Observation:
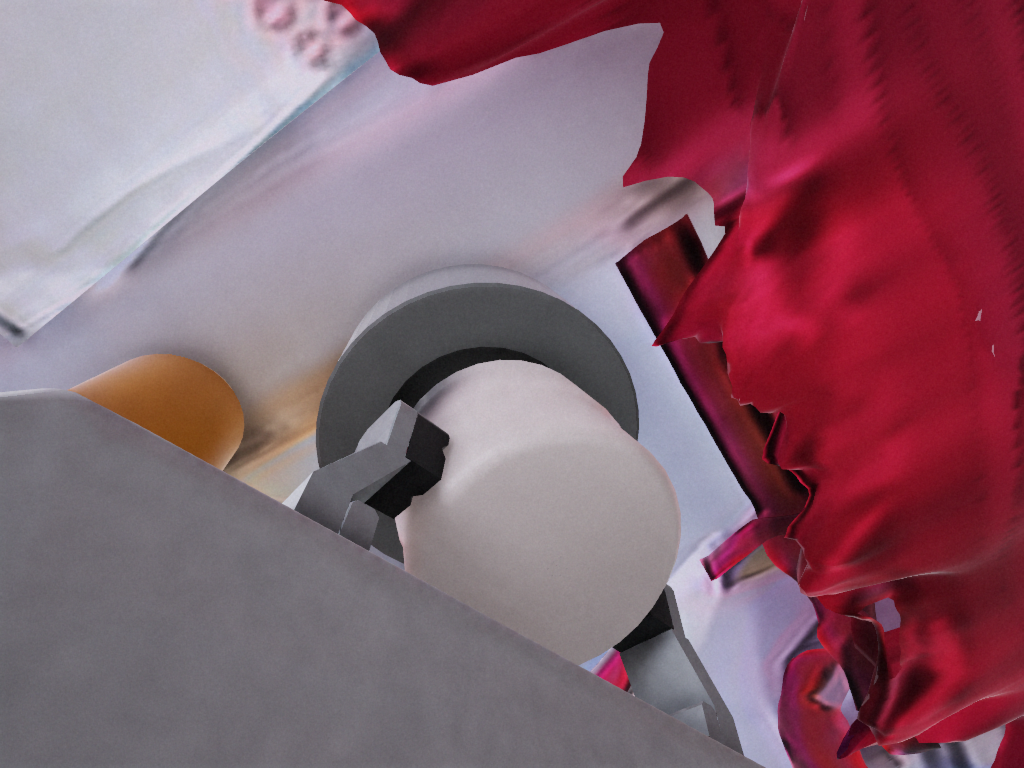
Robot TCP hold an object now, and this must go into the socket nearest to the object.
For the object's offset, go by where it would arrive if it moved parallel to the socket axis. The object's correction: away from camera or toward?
Away from the camera.
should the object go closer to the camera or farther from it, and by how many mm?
farther from the camera, 1 mm
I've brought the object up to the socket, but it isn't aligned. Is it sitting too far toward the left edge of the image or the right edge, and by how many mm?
The right edge, 4 mm
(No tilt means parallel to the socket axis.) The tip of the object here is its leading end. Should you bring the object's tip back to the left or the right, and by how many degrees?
The right, 6°
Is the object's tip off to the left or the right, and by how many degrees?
The left, 6°
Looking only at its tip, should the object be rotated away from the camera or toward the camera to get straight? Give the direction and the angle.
Toward the camera, 2°
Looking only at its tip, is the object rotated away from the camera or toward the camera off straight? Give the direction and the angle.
Away from the camera, 2°
